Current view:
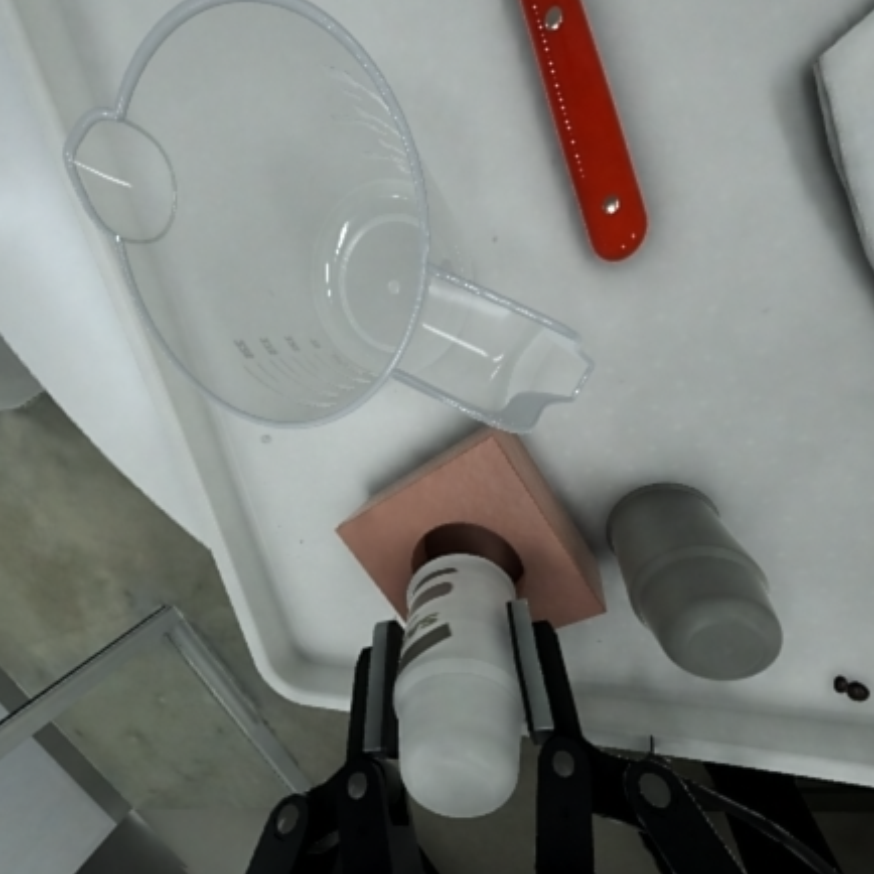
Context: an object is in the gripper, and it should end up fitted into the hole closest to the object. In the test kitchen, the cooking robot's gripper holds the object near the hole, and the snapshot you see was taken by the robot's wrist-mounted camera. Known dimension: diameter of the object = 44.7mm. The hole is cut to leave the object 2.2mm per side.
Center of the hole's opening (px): [466, 574]
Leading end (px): [461, 597]
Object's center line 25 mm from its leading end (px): [460, 643]
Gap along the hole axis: 7 mm
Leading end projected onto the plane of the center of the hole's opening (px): [464, 587]

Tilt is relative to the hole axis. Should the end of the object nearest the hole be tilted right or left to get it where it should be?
right

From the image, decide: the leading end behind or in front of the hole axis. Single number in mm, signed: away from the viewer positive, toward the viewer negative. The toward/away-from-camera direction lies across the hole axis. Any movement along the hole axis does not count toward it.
+7

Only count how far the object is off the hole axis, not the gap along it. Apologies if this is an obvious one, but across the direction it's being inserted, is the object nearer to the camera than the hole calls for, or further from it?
further
